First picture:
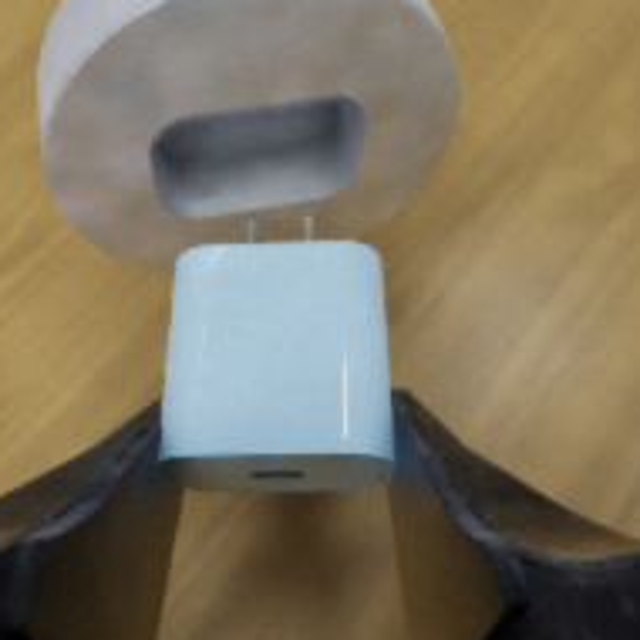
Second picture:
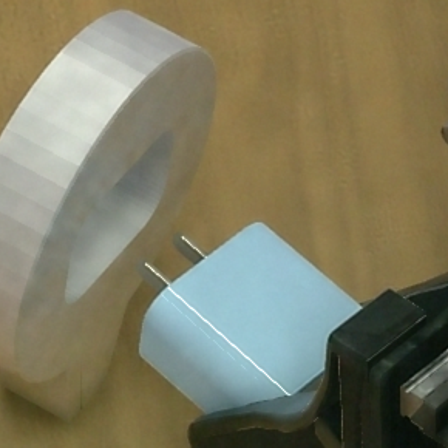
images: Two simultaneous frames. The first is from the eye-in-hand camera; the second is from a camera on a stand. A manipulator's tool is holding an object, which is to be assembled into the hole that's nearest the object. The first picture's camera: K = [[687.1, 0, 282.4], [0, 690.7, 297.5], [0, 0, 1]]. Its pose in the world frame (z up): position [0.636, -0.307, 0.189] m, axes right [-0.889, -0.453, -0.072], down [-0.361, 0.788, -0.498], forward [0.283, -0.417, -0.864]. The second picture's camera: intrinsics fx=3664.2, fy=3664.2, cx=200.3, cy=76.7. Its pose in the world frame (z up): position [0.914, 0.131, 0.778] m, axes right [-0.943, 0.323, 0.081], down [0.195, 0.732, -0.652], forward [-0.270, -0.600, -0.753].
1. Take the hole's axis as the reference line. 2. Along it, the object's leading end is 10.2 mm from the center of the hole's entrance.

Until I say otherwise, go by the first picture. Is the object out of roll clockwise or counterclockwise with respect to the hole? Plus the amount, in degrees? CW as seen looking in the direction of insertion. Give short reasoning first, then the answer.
Across its leading end, its midline runs from (249, 217) to (311, 214)
Matched to the hole, that would run from (249, 215) to (311, 216)
So it's rolled about 6° counterclockwise
=> 6° counterclockwise
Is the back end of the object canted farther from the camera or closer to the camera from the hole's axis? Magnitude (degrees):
0°
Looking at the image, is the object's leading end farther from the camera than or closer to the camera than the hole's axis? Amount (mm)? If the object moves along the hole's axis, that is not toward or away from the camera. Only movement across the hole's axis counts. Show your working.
The first picture: leading end at (280, 215), hole at (260, 161)
The second picture: leading end at (156, 249), hole at (119, 216)
Let g be the gap along the axis, d the offset away from the first picture's camera, and s the offset to the right in the first picture
s ≈ 1.1 mm
In the first picture it looks 12.7 mm out along the axis: 0.75 g + 0.66 d = 12.7
In the second picture it looks 11.8 mm out along the axis: 0.96 g + 0.25 d + 0.15 s = 11.8
Solving: g = 10.1 mm, d = 7.8 mm
=> 7.8 mm farther
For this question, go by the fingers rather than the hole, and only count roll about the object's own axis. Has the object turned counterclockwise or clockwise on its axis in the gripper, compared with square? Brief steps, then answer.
Across its leading end, its midline runs from (249, 217) to (311, 214)
Square in the fingers, that would run from (249, 216) to (311, 215)
So it's rolled about 2° counterclockwise
=> counterclockwise
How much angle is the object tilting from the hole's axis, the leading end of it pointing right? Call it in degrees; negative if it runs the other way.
13
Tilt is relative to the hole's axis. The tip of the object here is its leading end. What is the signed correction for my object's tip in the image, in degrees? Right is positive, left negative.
-13°
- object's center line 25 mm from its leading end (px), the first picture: (279, 314)
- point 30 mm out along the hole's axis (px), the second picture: (223, 272)
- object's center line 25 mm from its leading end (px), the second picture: (227, 311)
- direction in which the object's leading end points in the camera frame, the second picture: [-0.71, -0.59, 0.40]
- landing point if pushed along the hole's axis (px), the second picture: (121, 231)
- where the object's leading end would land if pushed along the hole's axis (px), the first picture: (271, 182)
